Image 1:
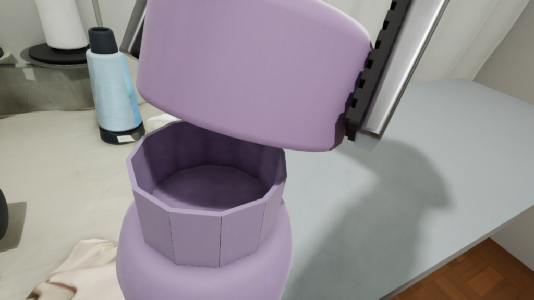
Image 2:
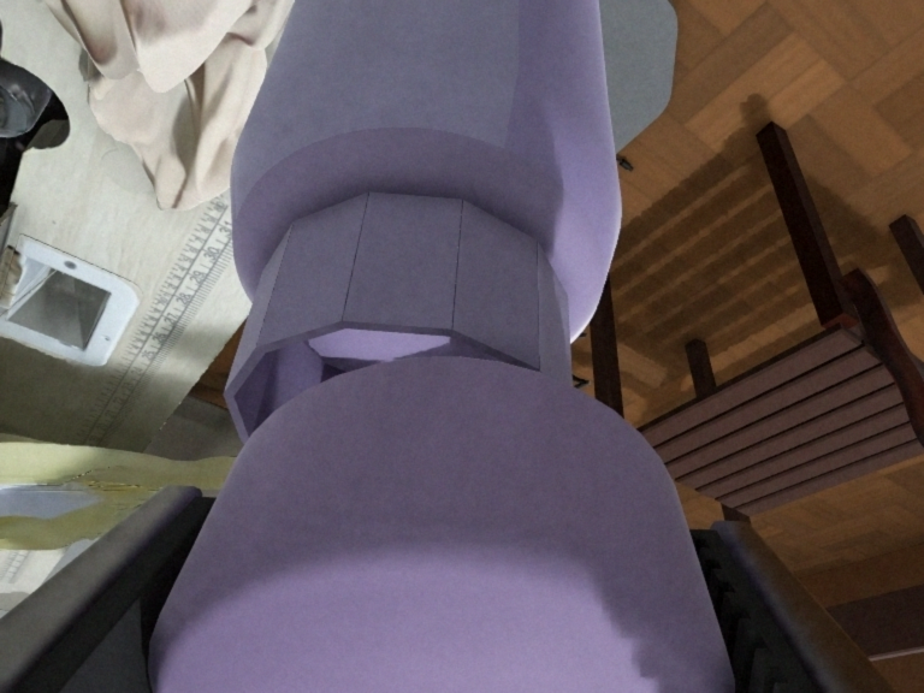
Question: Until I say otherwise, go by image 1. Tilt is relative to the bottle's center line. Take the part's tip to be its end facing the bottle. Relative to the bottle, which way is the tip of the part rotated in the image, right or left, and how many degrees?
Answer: Left, 11 degrees
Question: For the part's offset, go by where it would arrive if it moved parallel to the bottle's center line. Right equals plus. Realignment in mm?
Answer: -9 mm
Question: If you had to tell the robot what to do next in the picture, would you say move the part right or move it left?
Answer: I'd say move it left.
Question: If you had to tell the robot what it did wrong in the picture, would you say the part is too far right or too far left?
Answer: I'd say it's too far right.
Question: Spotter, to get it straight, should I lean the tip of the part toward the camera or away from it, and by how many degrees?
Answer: Away from the camera, 17°
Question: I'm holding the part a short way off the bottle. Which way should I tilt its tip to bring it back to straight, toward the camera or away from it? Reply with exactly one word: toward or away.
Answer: away
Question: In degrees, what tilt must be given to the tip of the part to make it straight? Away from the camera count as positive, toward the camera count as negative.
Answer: +17°
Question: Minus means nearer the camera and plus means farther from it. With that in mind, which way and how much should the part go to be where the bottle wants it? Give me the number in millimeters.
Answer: +2 mm
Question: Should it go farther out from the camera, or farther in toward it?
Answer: Farther out from the camera, 2 mm.
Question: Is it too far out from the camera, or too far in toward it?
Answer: Too far in toward the camera, 2 mm.
